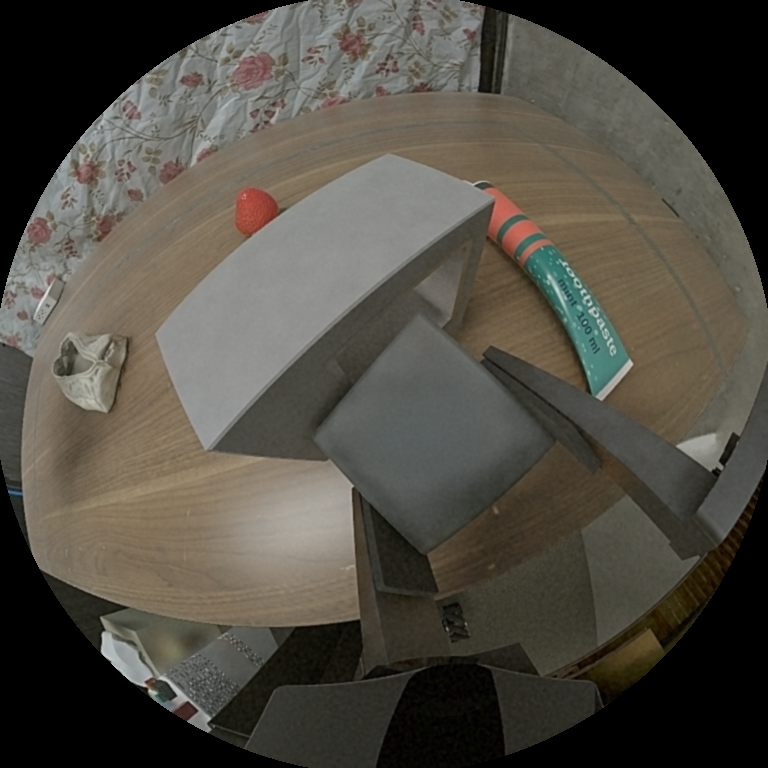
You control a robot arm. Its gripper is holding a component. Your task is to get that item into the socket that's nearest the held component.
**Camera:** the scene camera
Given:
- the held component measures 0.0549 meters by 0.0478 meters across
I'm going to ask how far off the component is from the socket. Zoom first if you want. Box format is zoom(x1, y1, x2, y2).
zoom(110, 150, 540, 580)
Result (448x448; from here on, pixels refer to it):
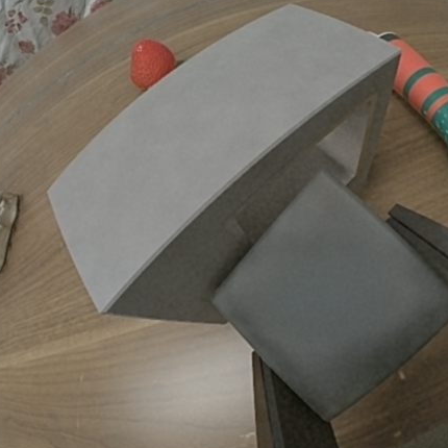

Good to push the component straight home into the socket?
Not yet. Turn the component 20 degrees clockwise, as seen from its tail end. Move the component 19.9 mm up in the image and 6.6 mm toward the camera. Then guide it straight in.

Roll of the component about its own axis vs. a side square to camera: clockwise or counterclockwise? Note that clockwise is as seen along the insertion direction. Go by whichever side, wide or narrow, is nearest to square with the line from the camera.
Counterclockwise
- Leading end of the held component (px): (285, 239)
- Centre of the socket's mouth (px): (312, 189)
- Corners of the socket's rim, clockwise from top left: (234, 218), (372, 98), (355, 175), (266, 262)
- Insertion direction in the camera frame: [-0.70, -0.66, 0.27]
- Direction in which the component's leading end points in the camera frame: [-0.69, -0.68, 0.25]
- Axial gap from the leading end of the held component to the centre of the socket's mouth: 2.7 mm
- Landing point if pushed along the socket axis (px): (280, 234)
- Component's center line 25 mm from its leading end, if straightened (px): (335, 285)
